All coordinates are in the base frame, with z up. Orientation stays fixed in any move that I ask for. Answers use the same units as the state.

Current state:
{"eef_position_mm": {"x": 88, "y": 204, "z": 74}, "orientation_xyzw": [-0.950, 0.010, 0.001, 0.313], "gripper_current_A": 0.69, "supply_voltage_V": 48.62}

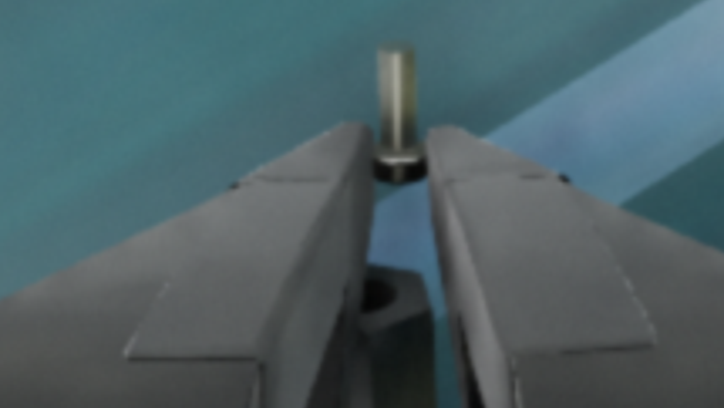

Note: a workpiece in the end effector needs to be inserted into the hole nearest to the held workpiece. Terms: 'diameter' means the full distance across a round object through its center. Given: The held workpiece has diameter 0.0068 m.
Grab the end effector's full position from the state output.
{"x": 88, "y": 204, "z": 74}
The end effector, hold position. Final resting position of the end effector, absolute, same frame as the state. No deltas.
{"x": 88, "y": 204, "z": 74}
